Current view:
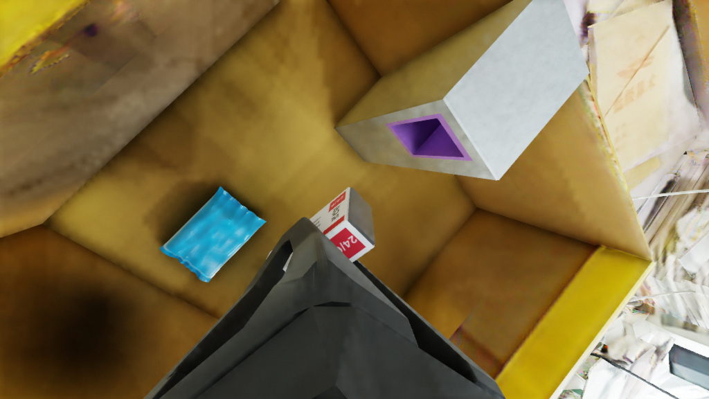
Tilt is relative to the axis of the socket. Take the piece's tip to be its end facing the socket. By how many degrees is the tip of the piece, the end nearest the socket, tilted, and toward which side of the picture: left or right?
10° to the right
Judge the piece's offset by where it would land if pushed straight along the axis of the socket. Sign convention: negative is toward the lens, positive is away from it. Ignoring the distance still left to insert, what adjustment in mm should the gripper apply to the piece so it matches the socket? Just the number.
-7
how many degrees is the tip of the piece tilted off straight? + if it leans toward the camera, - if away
+22°
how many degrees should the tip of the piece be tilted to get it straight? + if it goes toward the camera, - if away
-22°
